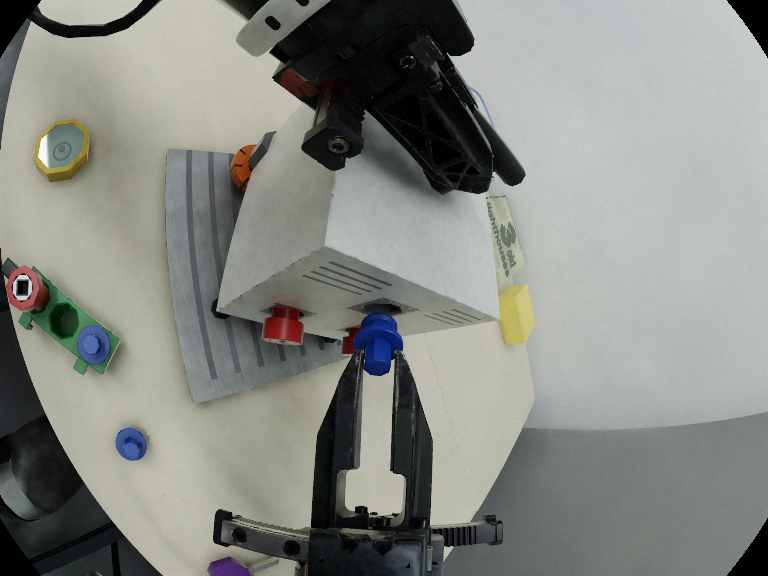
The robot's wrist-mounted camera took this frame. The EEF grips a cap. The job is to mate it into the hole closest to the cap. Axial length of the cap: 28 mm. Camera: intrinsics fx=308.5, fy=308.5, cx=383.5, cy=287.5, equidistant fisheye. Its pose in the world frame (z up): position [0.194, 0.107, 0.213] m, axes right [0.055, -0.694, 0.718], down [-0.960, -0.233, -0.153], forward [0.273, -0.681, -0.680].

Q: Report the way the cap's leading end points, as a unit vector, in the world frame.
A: [0.79, -0.42, -0.45]
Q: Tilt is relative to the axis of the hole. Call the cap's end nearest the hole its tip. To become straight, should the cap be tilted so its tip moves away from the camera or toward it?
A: It should be tilted so its tip moves toward the camera.
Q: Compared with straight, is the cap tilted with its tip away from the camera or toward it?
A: It's tilted with its tip away from the camera.
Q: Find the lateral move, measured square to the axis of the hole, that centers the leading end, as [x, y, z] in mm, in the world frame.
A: [-0.1, -2.1, -0.8]
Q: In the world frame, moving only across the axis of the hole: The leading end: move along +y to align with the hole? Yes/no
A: No
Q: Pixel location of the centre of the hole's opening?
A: [381, 309]
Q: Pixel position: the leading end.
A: [379, 324]
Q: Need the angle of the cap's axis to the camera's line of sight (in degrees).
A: 43
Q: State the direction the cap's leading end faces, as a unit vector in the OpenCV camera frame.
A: [0.02, -0.59, 0.81]
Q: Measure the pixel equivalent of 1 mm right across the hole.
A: 2.0
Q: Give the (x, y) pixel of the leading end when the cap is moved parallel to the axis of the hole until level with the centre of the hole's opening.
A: [379, 307]
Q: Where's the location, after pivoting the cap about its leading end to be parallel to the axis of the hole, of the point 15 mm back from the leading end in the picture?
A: [377, 354]
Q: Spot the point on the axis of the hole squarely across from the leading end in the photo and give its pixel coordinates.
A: [381, 325]
